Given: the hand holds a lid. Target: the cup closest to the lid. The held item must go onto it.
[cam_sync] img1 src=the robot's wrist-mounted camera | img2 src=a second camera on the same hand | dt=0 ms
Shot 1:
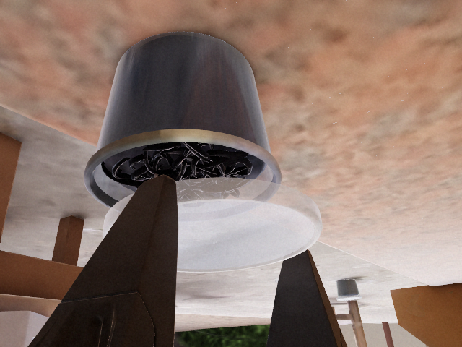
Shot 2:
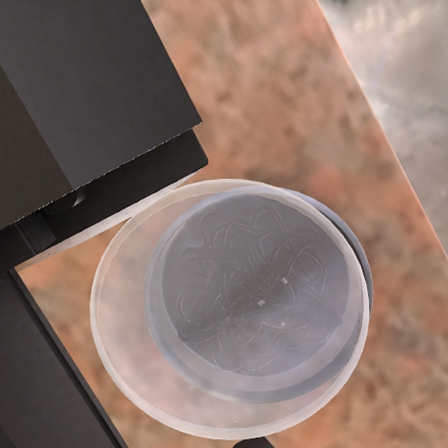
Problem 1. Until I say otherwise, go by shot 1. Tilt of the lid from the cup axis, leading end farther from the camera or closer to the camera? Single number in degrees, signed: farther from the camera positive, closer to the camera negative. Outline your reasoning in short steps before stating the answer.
If it were straight, the lid would be seen about 72° from end-on
It's seen about 69° from end-on
Its rear end leans 72 - 69 = 3° closer to the camera, so its leading end points farther from the camera
Answer: 3
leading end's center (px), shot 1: [214, 229]
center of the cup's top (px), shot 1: [186, 190]
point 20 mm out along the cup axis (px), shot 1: [186, 238]
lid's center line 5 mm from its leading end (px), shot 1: [214, 241]
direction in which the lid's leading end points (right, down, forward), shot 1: [-0.06, -0.86, 0.50]
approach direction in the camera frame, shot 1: [-0.06, -0.89, 0.46]
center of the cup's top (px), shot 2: [257, 300]
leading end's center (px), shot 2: [227, 311]
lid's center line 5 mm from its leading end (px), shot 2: [227, 319]
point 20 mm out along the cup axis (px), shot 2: [263, 324]
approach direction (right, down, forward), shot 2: [0.04, -0.17, 0.98]
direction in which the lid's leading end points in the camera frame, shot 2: [0.05, -0.22, 0.97]
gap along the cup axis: 16.8 mm
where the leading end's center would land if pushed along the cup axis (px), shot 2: [226, 293]
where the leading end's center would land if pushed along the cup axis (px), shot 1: [212, 190]
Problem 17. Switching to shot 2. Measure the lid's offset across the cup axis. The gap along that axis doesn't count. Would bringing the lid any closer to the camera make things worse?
Yes
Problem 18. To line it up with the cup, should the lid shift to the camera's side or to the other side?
the other side
